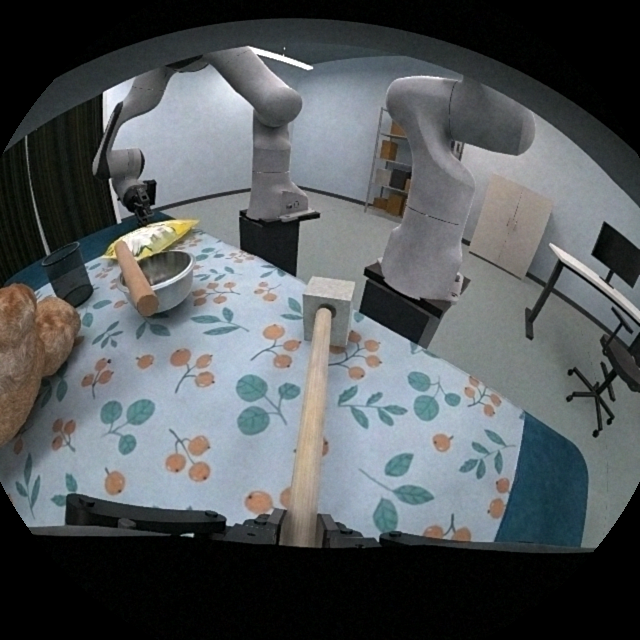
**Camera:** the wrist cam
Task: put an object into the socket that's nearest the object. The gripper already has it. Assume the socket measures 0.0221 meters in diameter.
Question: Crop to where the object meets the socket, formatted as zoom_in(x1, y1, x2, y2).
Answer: zoom_in(280, 270, 380, 370)
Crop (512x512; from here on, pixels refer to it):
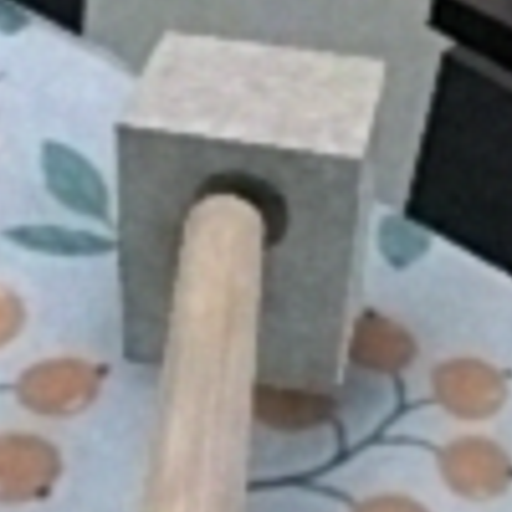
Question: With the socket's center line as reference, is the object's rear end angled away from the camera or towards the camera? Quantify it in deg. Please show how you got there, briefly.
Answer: If it were straight, the object would be seen about 38° from end-on
It's seen about 33° from end-on
Its rear end leans 38 - 33 = 5° towards the camera, so its leading end points away from the camera
So: Towards, 5 deg
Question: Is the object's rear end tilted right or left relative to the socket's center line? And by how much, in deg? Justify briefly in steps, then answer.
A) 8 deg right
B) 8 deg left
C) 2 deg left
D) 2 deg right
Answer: Leading end at (224, 227)
50 mm back along its center line: (208, 375)
If it were straight, that would be at (164, 382)
The difference has a component of 38.7 px right
At about 5.41 px/mm, that's 38.7 / 5.41 = 7.2 mm
Its rear end leans asin(7.2 / 50) = 8° that way, so its leading end points left
So: A
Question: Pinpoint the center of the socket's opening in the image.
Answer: (239, 213)
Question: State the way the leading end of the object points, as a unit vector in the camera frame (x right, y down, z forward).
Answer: [0.07, -0.56, 0.82]
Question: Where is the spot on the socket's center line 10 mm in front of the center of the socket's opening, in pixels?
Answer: (229, 239)
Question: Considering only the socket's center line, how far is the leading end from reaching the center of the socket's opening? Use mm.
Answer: 5.6 mm
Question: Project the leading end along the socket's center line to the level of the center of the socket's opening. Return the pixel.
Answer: (230, 212)
